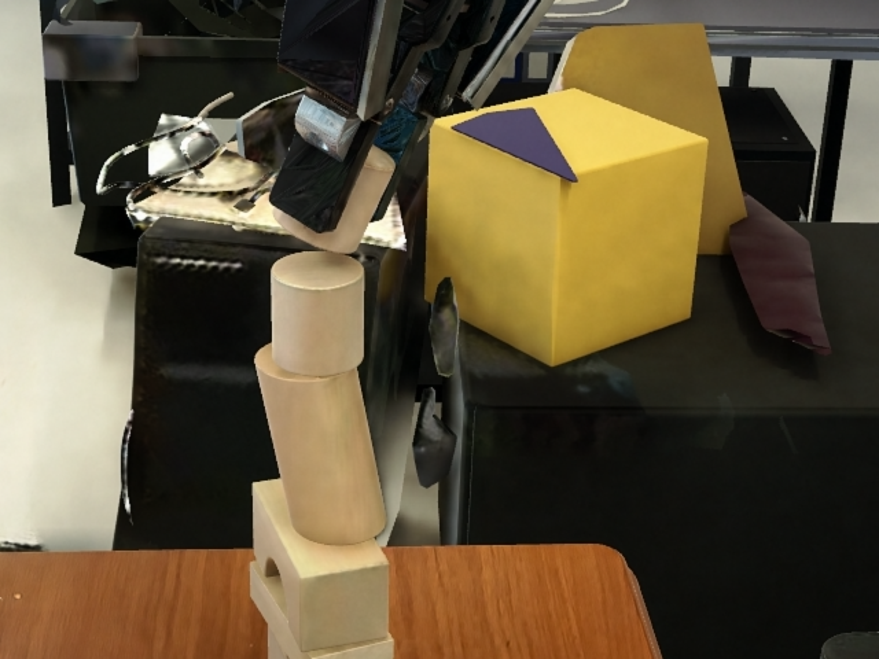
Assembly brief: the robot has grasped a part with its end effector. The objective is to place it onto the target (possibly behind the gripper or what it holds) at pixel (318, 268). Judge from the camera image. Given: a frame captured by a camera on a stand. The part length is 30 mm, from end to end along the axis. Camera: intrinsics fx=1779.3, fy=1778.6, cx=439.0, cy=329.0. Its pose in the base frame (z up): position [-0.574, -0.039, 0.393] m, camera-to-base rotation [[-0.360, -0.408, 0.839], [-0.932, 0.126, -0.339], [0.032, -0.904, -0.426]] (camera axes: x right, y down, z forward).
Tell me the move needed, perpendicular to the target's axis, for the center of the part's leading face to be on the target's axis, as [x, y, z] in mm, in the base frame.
[-10.9, 2.1, 0.0]
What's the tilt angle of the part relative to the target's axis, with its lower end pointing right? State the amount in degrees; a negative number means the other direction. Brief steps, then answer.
Lower end at (314, 230)
10 mm back along its center line: (327, 202)
If it were straight, that would be at (314, 200)
The difference has a component of 13.0 px right
At about 3.27 px/mm, that's 13.0 / 3.27 = 4.0 mm
Its rear end leans asin(4.0 / 10) = 24° that way, so its lower end points left
So: -24
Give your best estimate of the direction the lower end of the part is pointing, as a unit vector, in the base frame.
[0.09, 0.39, -0.92]
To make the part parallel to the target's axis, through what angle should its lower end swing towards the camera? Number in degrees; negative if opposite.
-2
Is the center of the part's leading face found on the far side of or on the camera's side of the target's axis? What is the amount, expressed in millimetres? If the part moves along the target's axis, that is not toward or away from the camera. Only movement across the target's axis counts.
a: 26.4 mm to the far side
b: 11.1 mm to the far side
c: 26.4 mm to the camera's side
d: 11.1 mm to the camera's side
b
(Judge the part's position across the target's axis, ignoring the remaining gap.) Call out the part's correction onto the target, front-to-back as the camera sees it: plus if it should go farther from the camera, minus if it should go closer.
-11.1 mm
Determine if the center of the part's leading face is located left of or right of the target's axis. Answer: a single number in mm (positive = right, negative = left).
-1.3
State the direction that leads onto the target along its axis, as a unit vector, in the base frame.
[0.00, 0.00, -1.00]
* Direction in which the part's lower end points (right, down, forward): [-0.43, 0.84, 0.33]
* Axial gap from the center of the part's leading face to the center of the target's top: 8.0 mm
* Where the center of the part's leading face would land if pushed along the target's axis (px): (314, 254)
